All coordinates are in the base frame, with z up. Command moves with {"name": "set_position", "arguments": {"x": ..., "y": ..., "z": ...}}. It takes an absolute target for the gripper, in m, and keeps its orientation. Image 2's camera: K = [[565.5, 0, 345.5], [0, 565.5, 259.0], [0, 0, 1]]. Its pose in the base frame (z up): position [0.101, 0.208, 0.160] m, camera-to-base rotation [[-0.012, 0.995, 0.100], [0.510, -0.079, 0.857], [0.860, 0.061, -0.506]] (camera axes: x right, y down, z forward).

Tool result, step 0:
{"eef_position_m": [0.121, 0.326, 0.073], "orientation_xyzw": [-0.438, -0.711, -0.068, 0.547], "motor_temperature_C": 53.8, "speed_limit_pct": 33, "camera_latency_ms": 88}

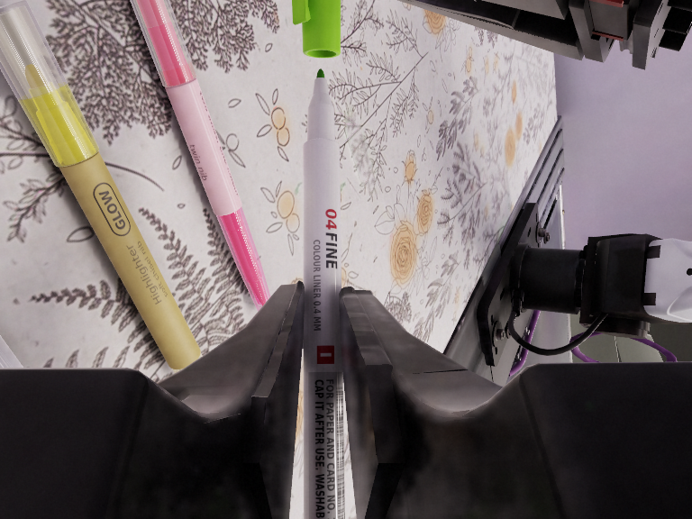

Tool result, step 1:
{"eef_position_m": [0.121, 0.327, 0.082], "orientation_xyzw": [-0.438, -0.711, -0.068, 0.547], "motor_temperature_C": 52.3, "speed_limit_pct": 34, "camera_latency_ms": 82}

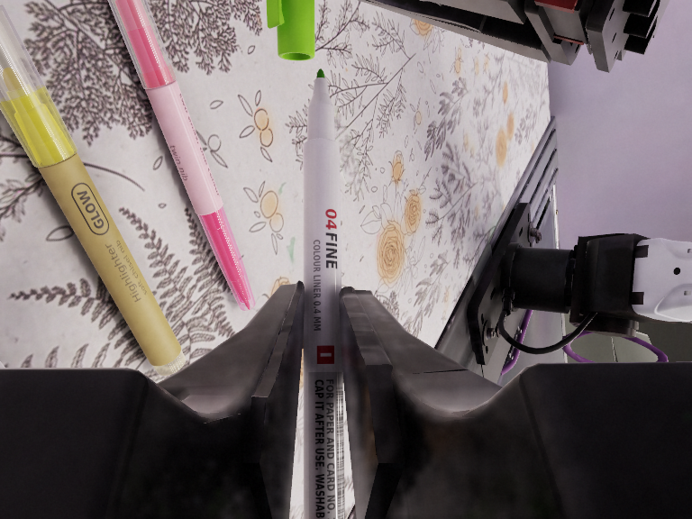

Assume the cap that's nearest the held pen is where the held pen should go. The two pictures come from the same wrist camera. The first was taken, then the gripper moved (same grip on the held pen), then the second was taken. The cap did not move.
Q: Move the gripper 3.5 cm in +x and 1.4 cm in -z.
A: {"name": "set_position", "arguments": {"x": 0.156, "y": 0.327, "z": 0.068}}
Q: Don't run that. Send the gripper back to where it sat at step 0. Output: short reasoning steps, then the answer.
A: Now at [0.121, 0.327, 0.082]
Move by [0.000, -0.001, -0.009]
x: 0.121 + 0.000 = 0.121
y: 0.327 - 0.001 = 0.326
z: 0.082 - 0.009 = 0.073
Final answer: {"name": "set_position", "arguments": {"x": 0.121, "y": 0.326, "z": 0.073}}
